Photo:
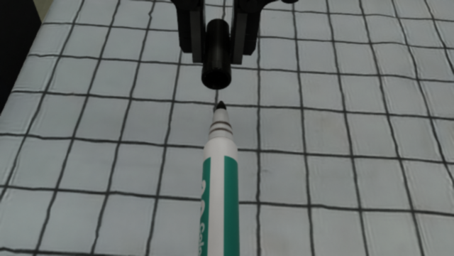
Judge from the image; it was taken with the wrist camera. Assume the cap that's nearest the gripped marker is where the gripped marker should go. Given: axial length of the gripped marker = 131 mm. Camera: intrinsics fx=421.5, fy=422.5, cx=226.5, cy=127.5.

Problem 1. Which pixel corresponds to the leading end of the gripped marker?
[221, 101]
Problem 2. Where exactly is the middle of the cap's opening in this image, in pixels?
[216, 79]
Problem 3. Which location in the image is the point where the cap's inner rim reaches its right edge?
[228, 80]
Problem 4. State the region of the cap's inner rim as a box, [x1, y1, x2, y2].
[204, 71, 228, 88]
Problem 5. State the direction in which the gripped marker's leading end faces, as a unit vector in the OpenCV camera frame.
[0.00, -0.76, 0.65]
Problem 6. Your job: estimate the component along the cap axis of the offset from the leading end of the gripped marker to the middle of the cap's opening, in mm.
11 mm
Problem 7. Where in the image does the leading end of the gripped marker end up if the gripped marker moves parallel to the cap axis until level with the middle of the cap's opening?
[221, 85]
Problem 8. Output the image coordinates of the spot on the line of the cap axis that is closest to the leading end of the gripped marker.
[215, 95]
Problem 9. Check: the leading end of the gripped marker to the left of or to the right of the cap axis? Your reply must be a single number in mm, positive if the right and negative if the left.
+3
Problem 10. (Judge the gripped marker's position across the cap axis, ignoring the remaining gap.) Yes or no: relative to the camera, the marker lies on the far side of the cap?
Yes
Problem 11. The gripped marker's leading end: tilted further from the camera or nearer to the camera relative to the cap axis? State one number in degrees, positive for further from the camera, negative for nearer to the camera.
+2.1
